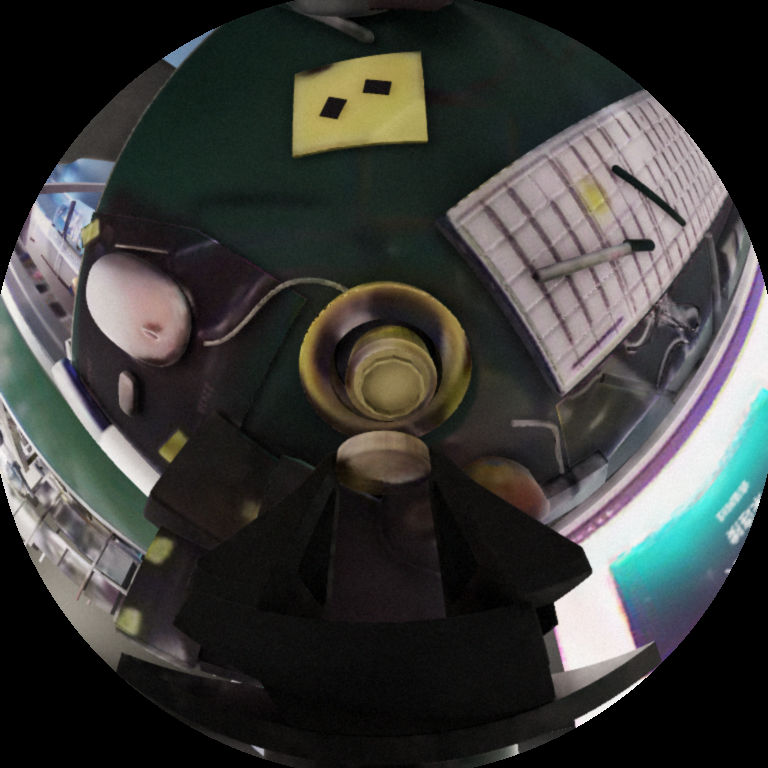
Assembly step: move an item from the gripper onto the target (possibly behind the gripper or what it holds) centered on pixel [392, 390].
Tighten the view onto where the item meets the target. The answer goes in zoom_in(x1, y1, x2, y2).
zoom_in(250, 300, 480, 530)
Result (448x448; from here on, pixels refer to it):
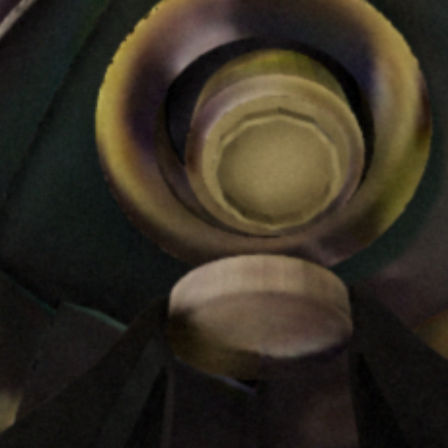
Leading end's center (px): (259, 308)
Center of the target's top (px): (276, 175)
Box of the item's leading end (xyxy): [169, 254, 348, 349]
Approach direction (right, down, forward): [-0.02, -0.46, 0.89]
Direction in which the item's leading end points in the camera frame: [-0.02, -0.68, 0.74]
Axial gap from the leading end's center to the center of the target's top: 34.8 mm
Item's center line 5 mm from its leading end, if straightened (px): (259, 324)
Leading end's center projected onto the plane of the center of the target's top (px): (257, 222)

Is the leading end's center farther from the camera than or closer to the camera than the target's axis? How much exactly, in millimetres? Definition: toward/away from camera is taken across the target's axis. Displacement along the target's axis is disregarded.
14.5 mm farther

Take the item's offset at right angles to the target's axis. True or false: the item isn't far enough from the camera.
False

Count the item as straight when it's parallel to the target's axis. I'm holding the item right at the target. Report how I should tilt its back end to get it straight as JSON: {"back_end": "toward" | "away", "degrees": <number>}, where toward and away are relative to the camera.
{"back_end": "toward", "degrees": 15.3}

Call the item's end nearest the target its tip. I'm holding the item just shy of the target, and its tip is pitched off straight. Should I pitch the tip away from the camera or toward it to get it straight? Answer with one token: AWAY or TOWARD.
AWAY
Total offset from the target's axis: 15.6 mm
